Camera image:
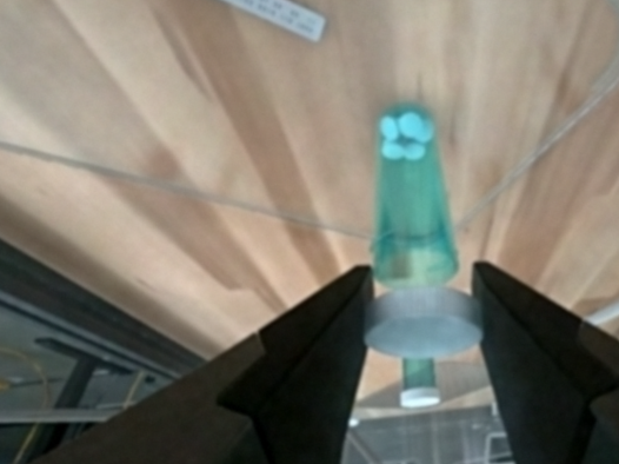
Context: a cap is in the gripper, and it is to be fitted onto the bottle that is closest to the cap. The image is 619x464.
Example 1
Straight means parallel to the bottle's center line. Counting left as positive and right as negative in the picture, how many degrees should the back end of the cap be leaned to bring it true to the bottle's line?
-3.3°

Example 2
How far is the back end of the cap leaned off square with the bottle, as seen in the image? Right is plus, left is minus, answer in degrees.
-3.3°

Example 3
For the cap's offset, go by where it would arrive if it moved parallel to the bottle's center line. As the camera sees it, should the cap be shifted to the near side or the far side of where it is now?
the far side

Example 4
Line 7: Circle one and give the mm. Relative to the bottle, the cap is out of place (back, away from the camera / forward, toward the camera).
Forward, toward the camera, 5 mm

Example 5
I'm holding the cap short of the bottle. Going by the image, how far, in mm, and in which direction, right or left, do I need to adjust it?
1 mm, left

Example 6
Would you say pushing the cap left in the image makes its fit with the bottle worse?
No

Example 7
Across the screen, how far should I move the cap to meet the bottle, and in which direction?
1 mm to the left

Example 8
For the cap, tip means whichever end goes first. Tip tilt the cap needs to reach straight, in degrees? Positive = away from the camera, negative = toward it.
-1.6°
